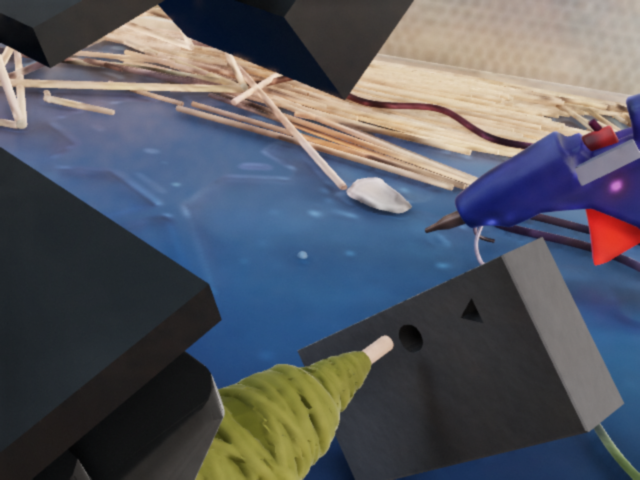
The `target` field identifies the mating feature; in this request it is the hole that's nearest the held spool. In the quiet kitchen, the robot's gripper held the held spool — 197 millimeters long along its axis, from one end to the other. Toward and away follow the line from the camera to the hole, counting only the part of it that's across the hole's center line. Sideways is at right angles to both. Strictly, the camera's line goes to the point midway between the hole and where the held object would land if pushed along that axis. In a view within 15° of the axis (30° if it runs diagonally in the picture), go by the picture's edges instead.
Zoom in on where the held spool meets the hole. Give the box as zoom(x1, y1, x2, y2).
zoom(290, 210, 470, 390)
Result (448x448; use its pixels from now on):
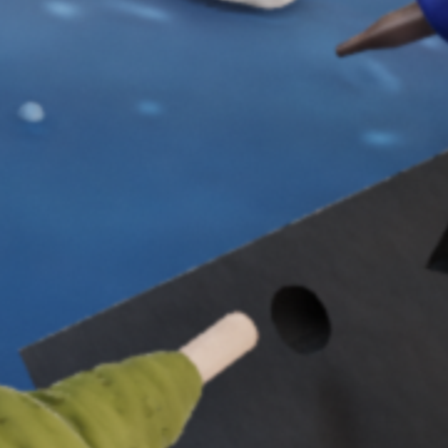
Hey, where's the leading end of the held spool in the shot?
(245, 327)
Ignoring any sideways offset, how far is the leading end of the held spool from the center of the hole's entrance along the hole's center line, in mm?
11 mm
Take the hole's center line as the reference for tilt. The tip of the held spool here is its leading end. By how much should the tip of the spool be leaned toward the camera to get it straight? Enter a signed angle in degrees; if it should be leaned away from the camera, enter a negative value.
-8°
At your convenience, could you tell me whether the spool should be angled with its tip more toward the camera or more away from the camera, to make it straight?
Away
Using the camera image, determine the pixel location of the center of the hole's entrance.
(300, 319)
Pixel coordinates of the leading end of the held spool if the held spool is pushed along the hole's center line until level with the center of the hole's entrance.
(306, 297)
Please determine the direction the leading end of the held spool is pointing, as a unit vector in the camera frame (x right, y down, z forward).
[0.70, -0.41, 0.59]
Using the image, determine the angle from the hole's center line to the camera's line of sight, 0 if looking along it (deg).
44
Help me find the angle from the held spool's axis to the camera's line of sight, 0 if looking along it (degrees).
54
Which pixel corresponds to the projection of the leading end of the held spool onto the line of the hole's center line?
(239, 350)
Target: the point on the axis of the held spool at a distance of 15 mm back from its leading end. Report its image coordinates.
(150, 397)
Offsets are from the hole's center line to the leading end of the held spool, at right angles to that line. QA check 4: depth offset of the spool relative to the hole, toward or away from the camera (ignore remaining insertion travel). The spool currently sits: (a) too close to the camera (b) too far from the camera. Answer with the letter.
a
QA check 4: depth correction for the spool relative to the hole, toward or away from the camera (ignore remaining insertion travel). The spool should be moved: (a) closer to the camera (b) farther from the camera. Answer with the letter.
b
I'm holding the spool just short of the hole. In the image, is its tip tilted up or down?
Up
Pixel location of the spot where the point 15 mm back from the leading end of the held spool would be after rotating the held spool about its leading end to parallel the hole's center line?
(152, 373)
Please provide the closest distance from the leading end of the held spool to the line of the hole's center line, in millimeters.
3
